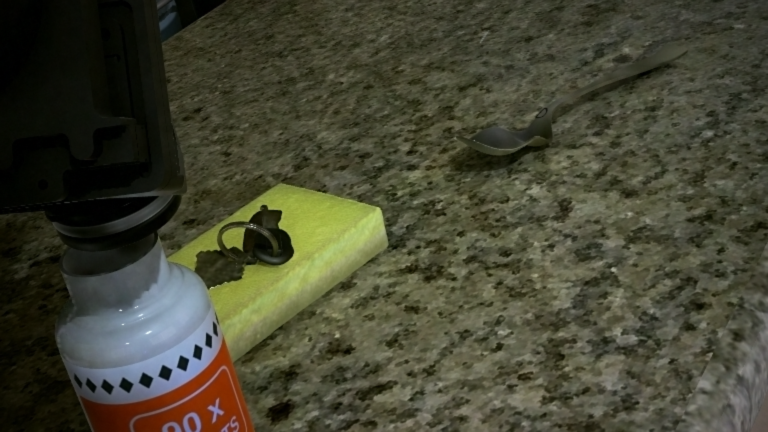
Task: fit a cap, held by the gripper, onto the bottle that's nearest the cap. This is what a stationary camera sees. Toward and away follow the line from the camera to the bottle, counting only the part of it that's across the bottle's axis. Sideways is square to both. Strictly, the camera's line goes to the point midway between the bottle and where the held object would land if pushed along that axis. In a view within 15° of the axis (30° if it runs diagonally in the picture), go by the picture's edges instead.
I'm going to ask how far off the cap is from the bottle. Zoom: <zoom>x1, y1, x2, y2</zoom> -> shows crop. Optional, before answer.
<zoom>10, 130, 210, 330</zoom>
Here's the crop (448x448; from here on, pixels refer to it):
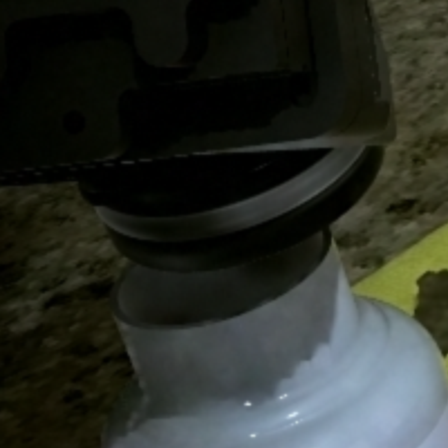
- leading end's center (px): [247, 185]
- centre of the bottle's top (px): [220, 267]
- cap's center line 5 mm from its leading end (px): [236, 157]
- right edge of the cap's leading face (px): [383, 134]
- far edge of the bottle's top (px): [205, 221]
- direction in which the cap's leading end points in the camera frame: [0.20, 0.80, 0.56]
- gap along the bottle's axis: 6.7 mm
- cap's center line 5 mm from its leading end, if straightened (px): [236, 155]
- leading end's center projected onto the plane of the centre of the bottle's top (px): [262, 226]
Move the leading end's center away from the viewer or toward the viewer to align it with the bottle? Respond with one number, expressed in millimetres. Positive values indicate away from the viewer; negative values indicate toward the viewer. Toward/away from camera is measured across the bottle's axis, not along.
-8.0
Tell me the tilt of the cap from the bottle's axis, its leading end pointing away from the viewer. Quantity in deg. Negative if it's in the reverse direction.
6
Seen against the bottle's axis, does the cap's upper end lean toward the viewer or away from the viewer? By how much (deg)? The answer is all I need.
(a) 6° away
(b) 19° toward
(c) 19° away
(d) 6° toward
d
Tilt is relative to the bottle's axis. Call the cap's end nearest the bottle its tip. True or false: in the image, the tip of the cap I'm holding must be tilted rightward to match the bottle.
False
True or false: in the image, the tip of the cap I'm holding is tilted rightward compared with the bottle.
True
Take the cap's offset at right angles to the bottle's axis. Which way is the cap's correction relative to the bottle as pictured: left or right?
Left
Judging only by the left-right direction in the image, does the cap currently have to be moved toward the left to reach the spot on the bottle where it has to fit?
Yes
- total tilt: 6°
